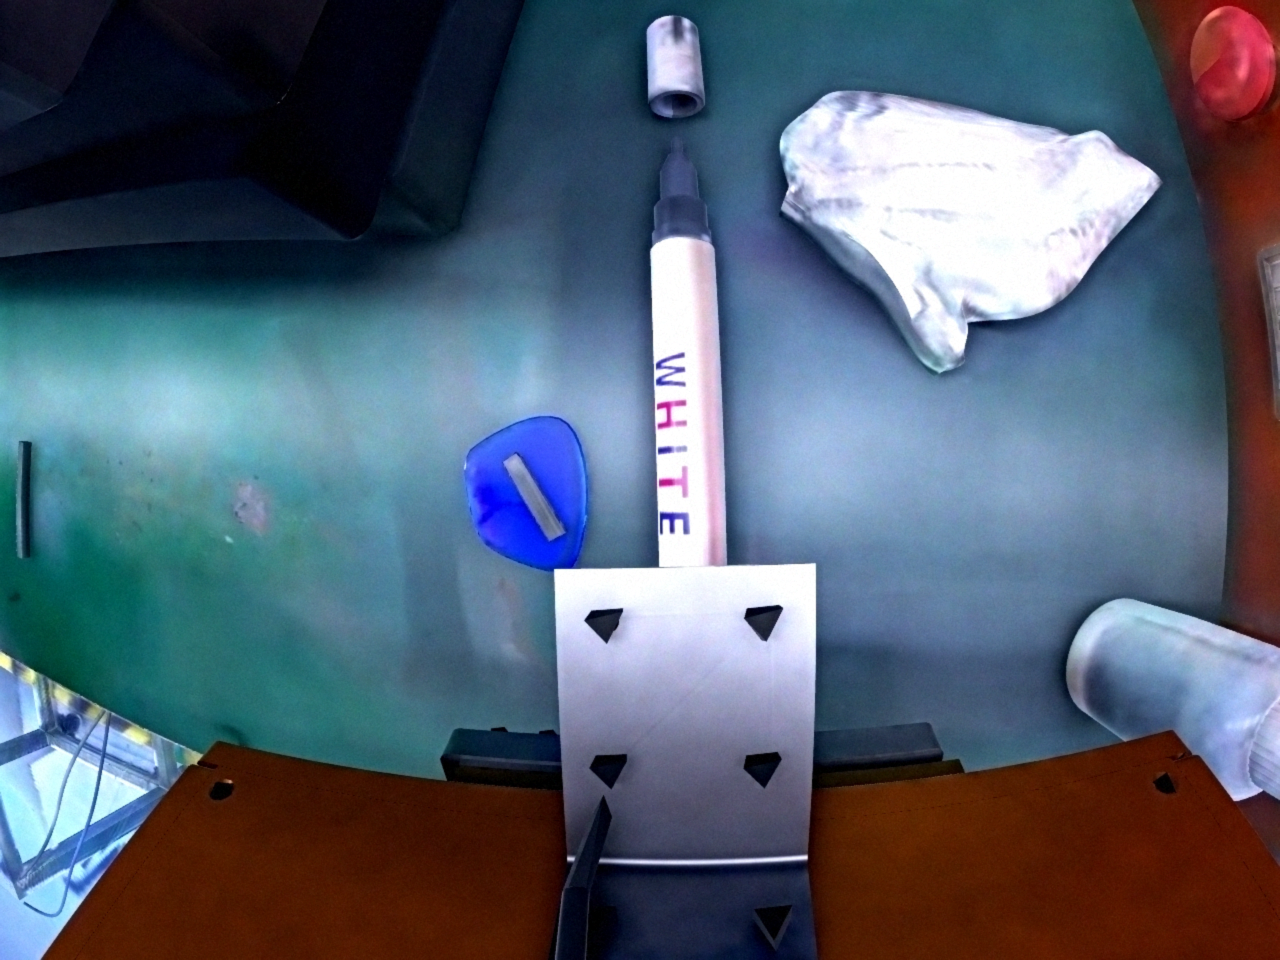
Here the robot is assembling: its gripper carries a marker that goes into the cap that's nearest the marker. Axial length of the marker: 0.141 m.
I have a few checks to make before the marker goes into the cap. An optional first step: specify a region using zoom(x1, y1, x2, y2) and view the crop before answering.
zoom(560, 30, 770, 240)
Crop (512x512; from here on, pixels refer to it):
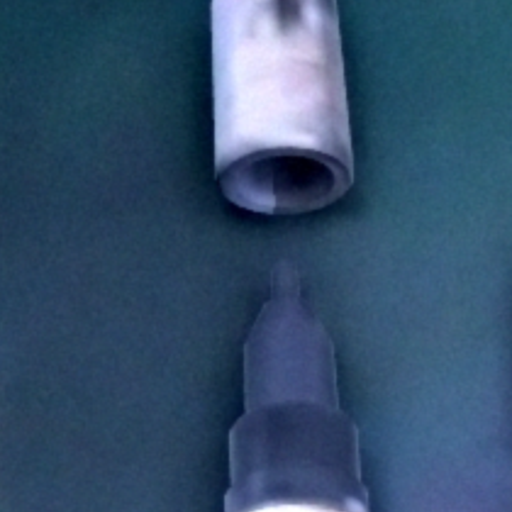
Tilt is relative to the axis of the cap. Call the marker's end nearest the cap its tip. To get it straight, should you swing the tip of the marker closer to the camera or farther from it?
closer
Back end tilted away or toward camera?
toward
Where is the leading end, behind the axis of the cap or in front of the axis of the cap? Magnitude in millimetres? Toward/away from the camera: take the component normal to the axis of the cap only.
1.9 mm behind
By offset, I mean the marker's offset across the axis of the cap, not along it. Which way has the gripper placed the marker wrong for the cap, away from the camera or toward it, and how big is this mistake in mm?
Away from the camera, 1.9 mm.
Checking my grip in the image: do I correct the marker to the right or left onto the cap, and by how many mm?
Right, 0.6 mm
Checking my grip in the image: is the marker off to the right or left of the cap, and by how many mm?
Left, 0.6 mm
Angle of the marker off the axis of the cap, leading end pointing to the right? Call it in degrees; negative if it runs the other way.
-0.1
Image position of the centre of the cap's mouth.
(285, 181)
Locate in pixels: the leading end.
(283, 259)
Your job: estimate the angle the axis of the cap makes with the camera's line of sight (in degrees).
57.3
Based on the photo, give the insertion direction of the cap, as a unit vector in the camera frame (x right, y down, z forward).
[-0.03, -1.00, -0.02]
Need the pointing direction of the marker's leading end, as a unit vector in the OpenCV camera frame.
[-0.03, -1.00, 0.03]
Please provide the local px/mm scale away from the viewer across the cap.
4.6
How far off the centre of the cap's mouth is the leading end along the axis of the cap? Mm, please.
9.5 mm
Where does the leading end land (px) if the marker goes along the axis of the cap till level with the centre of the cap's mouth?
(279, 190)
